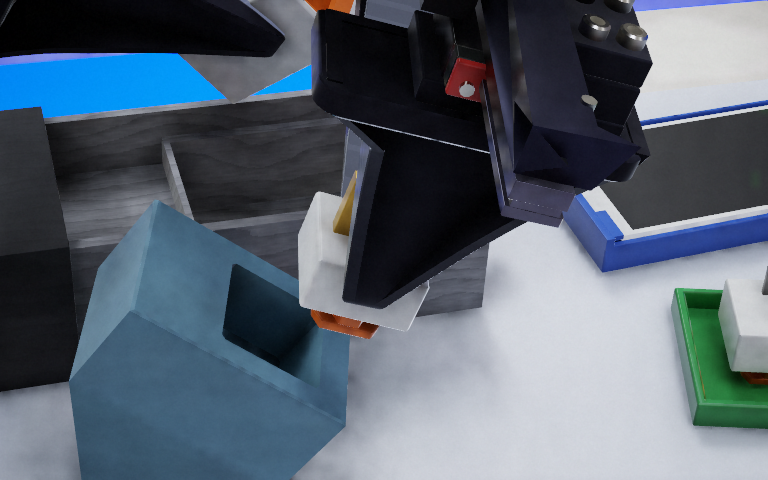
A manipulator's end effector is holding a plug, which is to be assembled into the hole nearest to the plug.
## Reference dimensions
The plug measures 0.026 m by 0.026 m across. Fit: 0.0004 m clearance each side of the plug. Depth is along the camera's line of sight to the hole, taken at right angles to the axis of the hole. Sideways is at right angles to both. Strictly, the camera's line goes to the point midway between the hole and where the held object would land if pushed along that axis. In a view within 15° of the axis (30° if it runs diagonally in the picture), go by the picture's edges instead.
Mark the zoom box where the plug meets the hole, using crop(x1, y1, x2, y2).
crop(180, 180, 450, 450)
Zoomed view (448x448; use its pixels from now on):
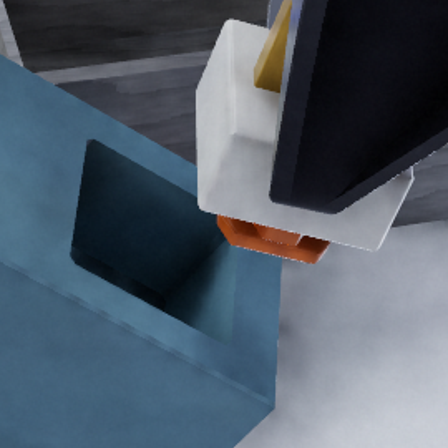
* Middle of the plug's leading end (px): [268, 206]
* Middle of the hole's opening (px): [158, 240]
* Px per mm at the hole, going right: 7.1
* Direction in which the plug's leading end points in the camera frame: [-0.35, 0.75, 0.57]
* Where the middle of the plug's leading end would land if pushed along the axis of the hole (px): [206, 269]
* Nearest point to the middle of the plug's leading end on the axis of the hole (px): [219, 175]
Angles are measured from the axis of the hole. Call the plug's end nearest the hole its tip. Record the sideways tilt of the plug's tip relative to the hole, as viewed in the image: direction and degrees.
Right, 16°
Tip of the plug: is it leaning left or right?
Right.
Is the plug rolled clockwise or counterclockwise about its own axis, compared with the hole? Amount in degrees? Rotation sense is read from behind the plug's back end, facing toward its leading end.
4° counterclockwise
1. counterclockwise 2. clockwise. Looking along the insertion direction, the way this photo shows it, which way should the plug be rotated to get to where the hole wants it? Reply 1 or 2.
2
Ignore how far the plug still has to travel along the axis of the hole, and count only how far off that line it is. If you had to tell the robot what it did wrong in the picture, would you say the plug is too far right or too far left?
I'd say it's too far right.
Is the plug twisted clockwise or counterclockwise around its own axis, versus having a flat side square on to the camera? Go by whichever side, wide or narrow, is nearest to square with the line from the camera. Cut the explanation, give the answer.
Counterclockwise
